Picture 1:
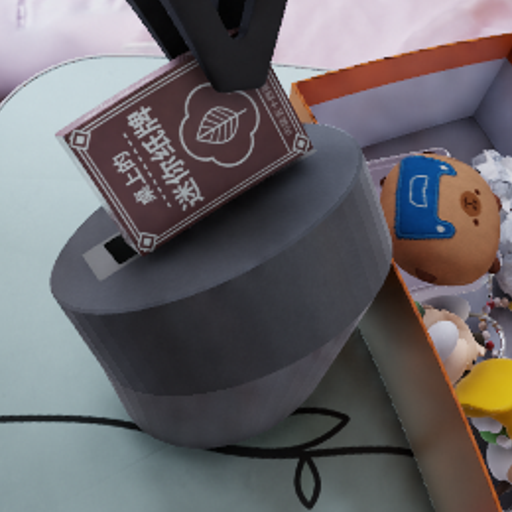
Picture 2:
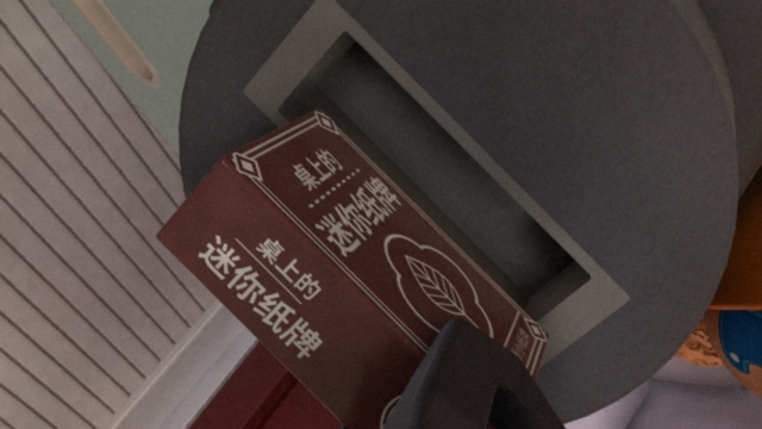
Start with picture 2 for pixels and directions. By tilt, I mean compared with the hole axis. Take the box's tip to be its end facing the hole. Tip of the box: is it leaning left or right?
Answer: Left.
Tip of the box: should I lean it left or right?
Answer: Right.
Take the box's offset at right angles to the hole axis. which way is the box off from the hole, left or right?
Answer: left
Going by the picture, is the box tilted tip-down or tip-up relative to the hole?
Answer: tip-down
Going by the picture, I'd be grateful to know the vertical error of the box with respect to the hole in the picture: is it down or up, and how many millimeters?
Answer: Down, 12.1 mm
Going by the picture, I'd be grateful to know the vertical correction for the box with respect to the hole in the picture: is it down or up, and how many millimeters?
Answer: Up, 12.1 mm
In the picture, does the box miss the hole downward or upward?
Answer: It misses downward in the picture.
